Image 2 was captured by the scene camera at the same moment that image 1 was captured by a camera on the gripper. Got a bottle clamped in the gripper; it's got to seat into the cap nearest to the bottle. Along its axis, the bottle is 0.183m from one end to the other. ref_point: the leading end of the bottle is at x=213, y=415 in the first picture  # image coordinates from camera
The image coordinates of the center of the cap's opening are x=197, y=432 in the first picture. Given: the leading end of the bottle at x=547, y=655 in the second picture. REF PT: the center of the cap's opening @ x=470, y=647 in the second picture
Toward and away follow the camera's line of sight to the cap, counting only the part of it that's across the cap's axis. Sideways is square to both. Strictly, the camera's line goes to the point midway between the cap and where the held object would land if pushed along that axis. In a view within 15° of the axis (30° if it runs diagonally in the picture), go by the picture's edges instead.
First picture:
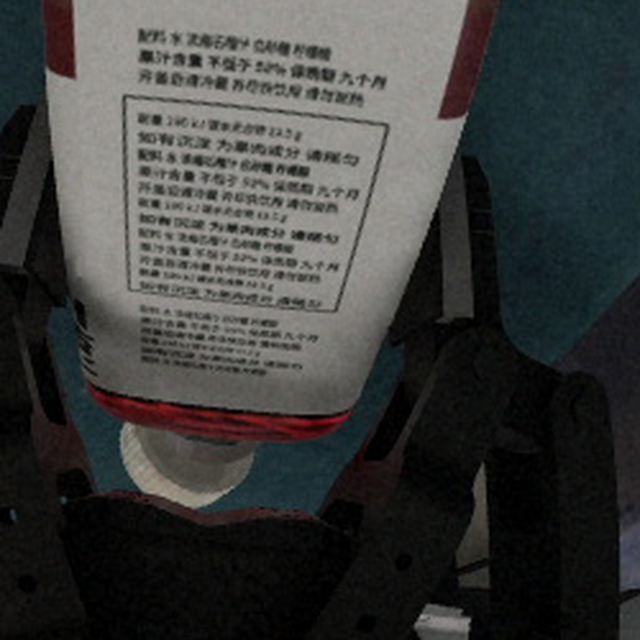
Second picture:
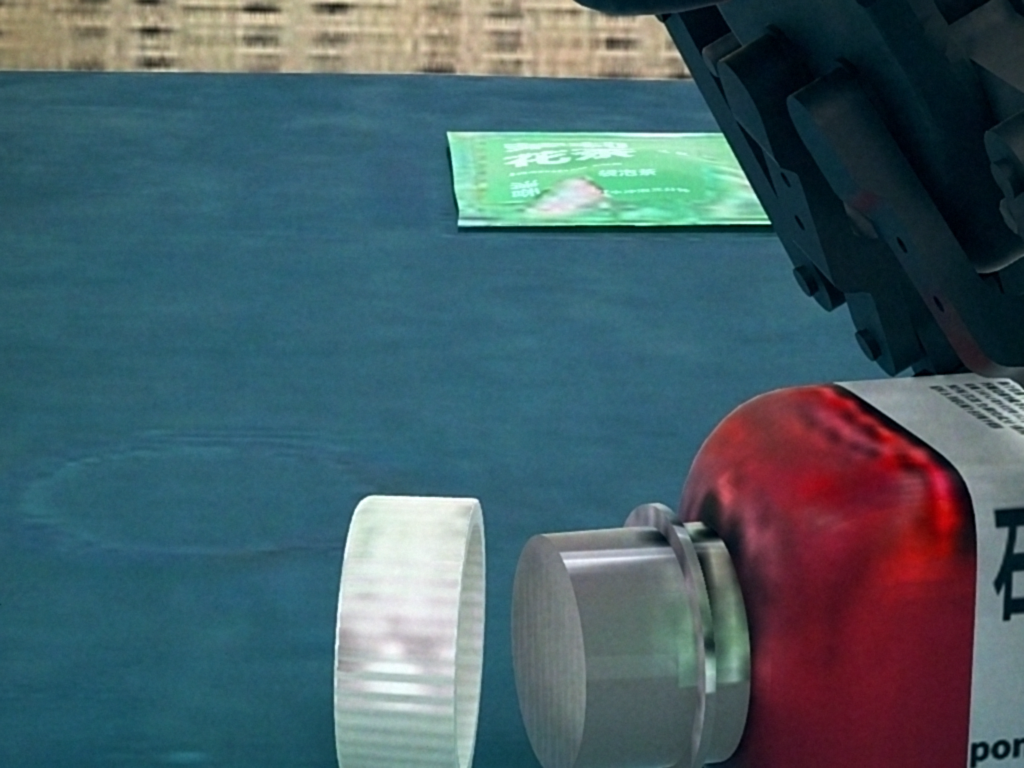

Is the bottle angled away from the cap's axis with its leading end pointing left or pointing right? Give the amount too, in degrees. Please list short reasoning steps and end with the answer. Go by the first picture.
Leading end at x=213, y=415
50 mm back along its center line: x=228, y=295
If it were straight, that would be at x=309, y=315
The difference has a component of 70.7 px left
At about 4.31 px/mm, that's 70.7 / 4.31 = 16.4 mm
Its rear end leans asin(16.4 / 50) = 19° that way, so its leading end points right
Answer: right, 19 degrees
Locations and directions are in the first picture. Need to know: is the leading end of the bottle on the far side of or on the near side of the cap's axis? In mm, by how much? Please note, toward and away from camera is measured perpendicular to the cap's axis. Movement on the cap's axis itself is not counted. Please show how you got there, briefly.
The first picture: leading end at x=213, y=415, cap at x=197, y=432
The second picture: leading end at x=547, y=655, cap at x=470, y=647
Let g be the gap along the axis, d the offset away from the first picture's camera, and s the offset to the right in the first picture
s ≈ -0.5 mm
In the first picture it looks 6.9 mm out along the axis: 0.61 g + 0.79 d = 6.9
In the second picture it looks 10.5 mm out along the axis: 1.0 g - 0.02 d - 0.09 s = 10.5
Solving: g = 10.5 mm, d = 0.7 mm
Answer: far side, 0.7 mm
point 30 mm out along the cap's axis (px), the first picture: x=246, y=384
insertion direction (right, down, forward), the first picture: [-0.44, 0.68, 0.59]
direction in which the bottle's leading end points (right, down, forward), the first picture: [-0.06, 0.78, 0.63]
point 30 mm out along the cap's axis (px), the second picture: x=691, y=658
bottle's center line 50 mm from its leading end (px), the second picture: x=889, y=625
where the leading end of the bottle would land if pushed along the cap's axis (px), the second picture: x=470, y=651
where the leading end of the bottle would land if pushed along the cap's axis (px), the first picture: x=197, y=430
